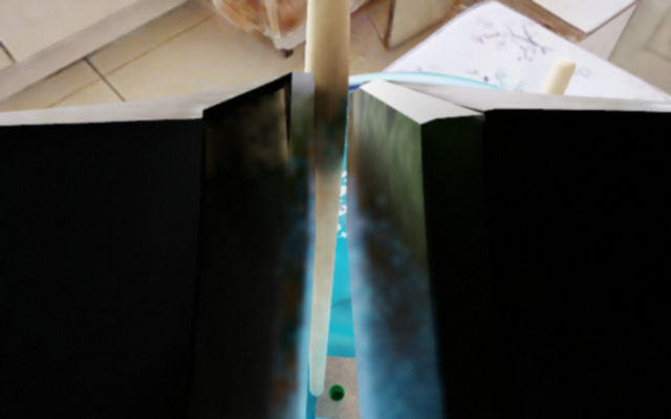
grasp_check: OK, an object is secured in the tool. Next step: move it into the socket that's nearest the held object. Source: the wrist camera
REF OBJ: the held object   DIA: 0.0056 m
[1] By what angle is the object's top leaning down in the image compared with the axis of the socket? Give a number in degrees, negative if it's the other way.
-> -1
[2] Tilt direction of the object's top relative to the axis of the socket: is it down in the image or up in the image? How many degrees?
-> up, 1°
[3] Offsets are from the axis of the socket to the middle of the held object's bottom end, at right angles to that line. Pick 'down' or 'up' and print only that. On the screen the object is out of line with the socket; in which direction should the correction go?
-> up
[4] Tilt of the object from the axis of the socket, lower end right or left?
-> left
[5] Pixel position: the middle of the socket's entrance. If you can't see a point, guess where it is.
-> [336, 392]
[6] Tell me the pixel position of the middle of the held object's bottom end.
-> [316, 389]
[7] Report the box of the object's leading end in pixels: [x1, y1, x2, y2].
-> [310, 382, 323, 396]
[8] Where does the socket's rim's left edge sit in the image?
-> [329, 393]
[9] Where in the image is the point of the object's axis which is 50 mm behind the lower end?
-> [317, 358]
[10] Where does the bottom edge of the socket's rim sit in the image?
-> [336, 400]
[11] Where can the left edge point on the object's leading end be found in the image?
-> [309, 389]
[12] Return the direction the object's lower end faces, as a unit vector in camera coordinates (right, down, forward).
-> [-0.04, 0.52, 0.85]
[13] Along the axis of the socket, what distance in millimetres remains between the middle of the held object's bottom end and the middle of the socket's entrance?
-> Can't tell exactly when looking along the axis: roughly 13 to 39 mm. A side view would help.
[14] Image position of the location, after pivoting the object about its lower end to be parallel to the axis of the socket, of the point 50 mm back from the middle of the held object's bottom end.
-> [306, 361]
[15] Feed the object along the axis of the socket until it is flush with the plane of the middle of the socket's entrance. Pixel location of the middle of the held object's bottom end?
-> [320, 401]
